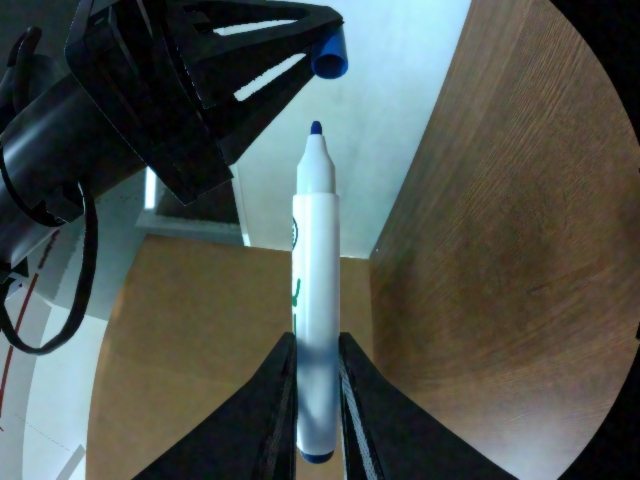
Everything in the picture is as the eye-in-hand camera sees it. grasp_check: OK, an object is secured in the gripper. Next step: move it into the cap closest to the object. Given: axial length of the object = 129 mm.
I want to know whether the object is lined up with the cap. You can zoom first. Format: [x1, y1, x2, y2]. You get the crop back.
[220, 10, 420, 210]
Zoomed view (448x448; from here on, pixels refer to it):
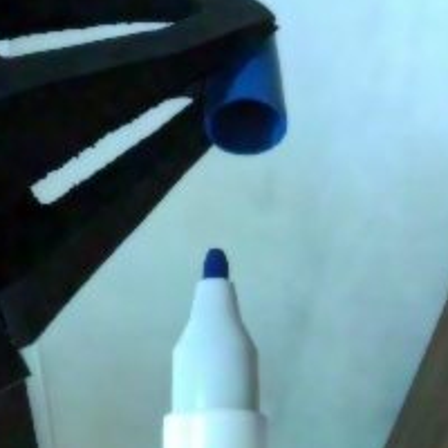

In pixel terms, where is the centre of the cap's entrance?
[246, 126]

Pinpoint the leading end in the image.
[215, 247]

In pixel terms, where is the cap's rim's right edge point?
[282, 127]

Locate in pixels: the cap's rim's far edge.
[245, 152]

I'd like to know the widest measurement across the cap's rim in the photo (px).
73 px

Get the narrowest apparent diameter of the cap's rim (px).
53 px

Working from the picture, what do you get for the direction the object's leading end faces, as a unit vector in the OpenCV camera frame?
[0.00, -1.00, 0.02]

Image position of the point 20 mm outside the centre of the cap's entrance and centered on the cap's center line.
[248, 199]

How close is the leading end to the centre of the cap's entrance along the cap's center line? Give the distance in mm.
30.7 mm

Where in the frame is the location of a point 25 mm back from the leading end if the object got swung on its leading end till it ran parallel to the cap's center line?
[214, 386]

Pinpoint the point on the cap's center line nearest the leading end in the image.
[250, 246]

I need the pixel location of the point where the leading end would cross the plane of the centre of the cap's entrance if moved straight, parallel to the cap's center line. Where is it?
[217, 128]

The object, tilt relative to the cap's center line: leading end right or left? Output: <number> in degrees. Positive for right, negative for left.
0

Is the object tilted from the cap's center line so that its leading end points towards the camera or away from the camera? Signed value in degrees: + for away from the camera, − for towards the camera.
-14
